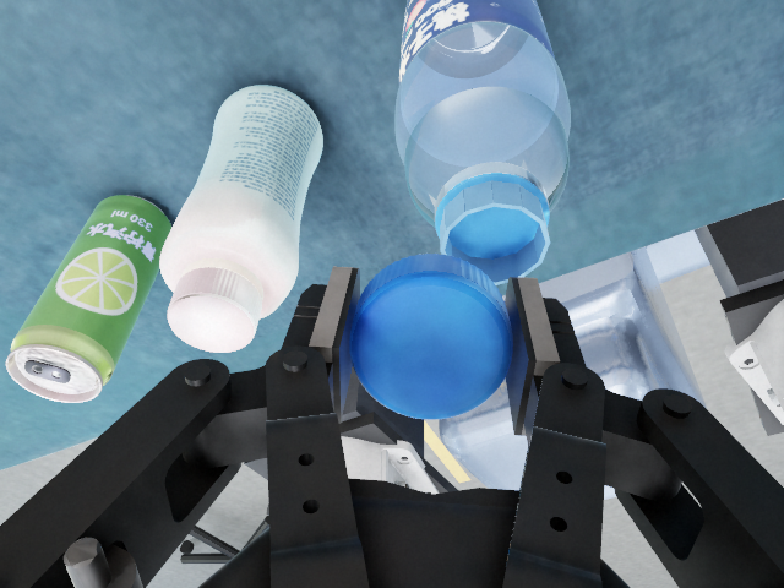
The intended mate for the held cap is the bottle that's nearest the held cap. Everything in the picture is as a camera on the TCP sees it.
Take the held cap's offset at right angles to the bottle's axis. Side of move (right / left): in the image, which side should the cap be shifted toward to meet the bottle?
Right
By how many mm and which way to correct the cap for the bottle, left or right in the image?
19.7 mm right
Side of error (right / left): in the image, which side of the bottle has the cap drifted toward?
Left
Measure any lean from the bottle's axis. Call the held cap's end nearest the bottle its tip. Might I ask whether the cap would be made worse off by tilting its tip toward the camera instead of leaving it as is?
No
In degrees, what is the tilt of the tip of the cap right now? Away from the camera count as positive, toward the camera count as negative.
+24°
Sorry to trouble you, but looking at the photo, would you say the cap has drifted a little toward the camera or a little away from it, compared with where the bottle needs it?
toward
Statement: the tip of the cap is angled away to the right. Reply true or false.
false
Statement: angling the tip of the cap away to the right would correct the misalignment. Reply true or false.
true
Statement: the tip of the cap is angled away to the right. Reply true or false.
false
